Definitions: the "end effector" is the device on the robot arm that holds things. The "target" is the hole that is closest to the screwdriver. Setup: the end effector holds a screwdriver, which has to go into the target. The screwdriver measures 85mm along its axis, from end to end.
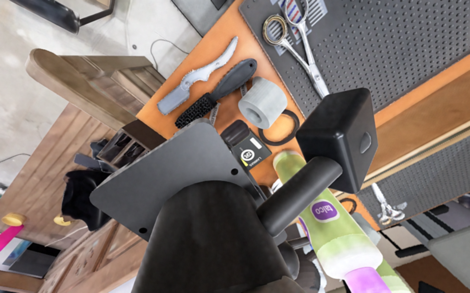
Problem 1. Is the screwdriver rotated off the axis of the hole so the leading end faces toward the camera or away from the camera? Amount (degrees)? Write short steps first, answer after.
If it were straight, the screwdriver would be seen about 71° from end-on
It's seen about 70° from end-on
Its back end leans 71 - 70 = 1° toward the camera, so its leading end points away from the camera
=> 1° away
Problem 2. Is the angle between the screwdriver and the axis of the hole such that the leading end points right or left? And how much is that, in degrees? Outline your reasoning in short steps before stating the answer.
Leading end at x=245, y=125
20 mm back along its center line: x=233, y=135
If it were straight, that would be at x=235, y=137
The difference has a component of 3.1 px left
At about 0.83 px/mm, that's 3.1 / 0.83 = 3.7 mm
Its back end leans asin(3.7 / 20) = 11° that way, so its leading end points right
=> 11° right
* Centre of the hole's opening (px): x=253, y=115
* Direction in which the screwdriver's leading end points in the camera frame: [0.76, -0.61, 0.21]
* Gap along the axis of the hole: 16.5 mm
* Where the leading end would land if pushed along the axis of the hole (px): x=253, y=116
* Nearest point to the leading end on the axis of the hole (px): x=245, y=125
